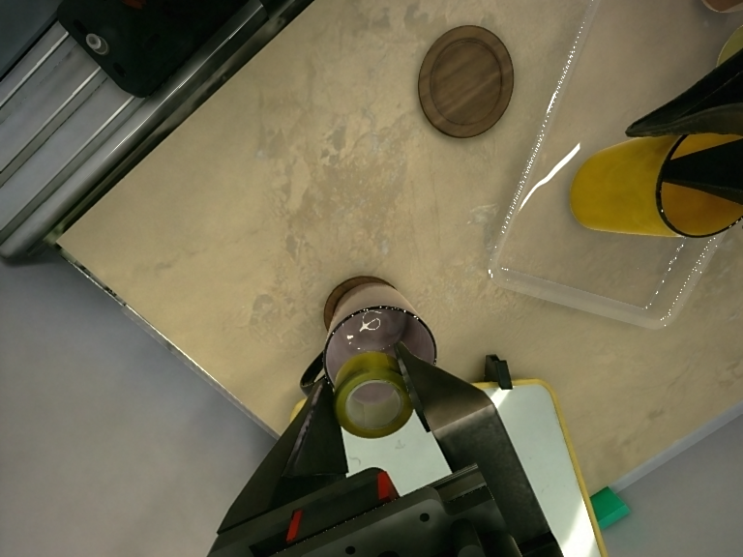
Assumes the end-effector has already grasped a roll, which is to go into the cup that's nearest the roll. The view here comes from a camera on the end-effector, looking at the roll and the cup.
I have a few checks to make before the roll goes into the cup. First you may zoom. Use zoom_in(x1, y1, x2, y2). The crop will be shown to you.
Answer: zoom_in(230, 210, 500, 480)
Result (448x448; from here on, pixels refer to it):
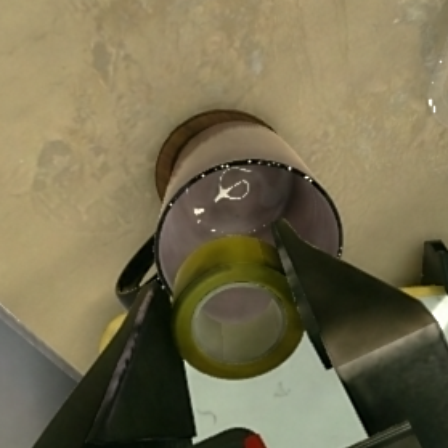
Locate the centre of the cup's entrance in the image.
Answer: (250, 248)
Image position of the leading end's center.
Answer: (235, 291)
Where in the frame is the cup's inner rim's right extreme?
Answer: (337, 232)
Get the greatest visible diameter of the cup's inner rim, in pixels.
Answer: 179 px
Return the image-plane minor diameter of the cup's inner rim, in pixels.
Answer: 157 px
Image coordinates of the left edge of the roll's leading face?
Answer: (174, 302)
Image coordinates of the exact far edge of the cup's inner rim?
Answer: (262, 323)
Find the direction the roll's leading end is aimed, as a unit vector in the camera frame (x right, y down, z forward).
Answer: [-0.07, -0.24, 0.97]
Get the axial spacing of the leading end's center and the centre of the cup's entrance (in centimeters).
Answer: 3.75 cm
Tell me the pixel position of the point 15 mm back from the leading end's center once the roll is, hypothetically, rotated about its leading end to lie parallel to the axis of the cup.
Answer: (238, 318)
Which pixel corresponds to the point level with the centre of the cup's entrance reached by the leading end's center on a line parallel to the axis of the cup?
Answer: (229, 239)
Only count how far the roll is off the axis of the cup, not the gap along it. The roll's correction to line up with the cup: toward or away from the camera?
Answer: Away
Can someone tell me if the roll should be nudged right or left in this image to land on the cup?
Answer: It should be nudged right.
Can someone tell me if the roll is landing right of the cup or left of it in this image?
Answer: It's landing left of it.
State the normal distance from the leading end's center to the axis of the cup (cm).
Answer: 1.12 cm
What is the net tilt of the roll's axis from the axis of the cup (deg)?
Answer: 0 deg
